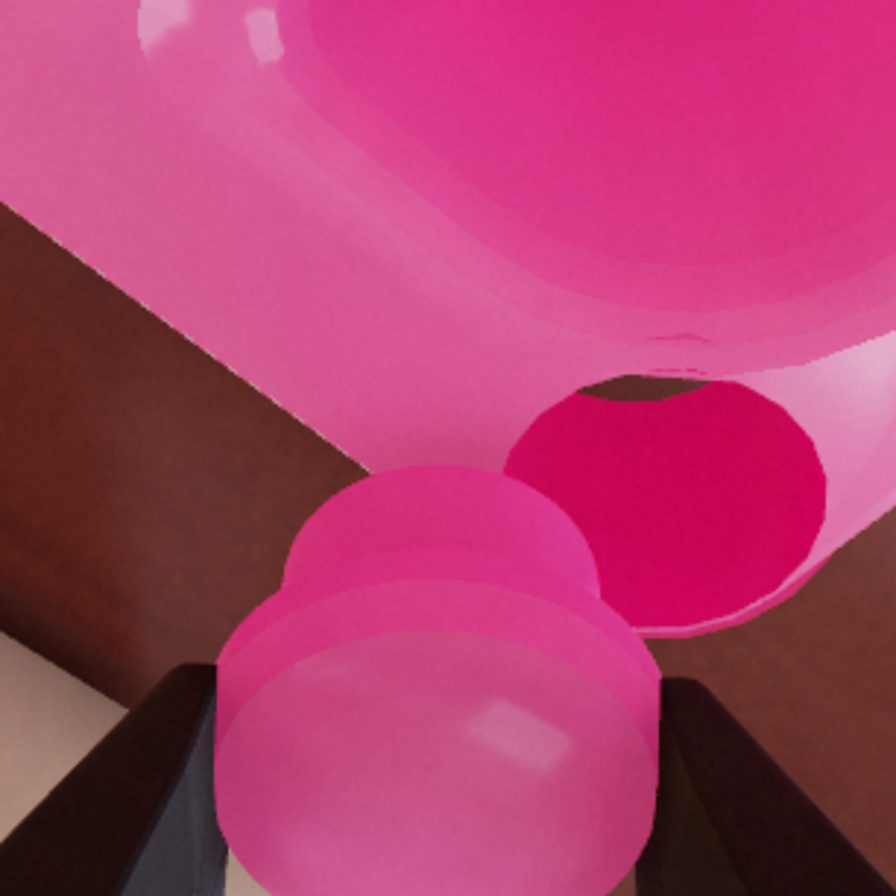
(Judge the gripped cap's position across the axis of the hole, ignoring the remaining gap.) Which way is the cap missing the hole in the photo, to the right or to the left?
It's missing it to the left.
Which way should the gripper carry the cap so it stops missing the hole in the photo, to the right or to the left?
It should carry it to the right.
